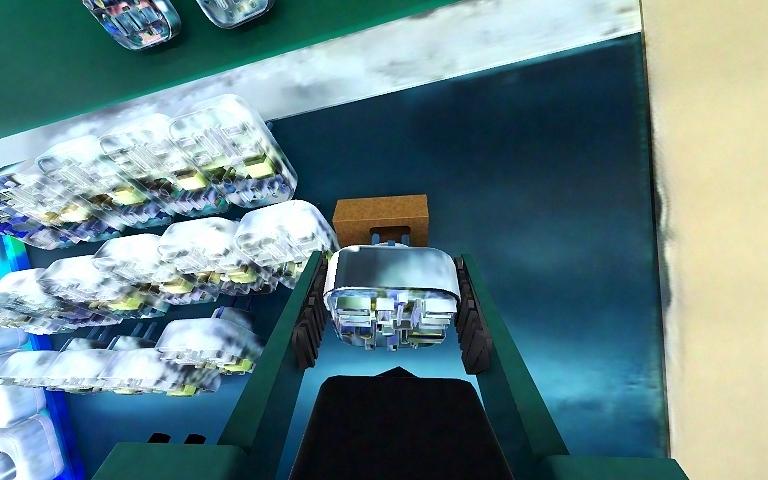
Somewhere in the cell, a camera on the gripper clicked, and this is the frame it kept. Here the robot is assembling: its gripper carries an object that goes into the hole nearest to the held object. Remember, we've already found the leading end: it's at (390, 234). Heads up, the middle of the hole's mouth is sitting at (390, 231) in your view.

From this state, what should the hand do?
Swing the object's rear end 6.7° closer to the camera, pivoting on its leading end. Turn it 7.0° counterclockwise, as seen from its rear end. Shift the object 2 mm closer to the camera. Then slide it straight in.
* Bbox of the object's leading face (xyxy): [373, 232, 408, 237]
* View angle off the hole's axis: 43.6°
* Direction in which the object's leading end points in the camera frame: [0.02, -0.79, 0.61]
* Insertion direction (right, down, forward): [0.04, -0.71, 0.70]
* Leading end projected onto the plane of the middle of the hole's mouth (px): (390, 233)
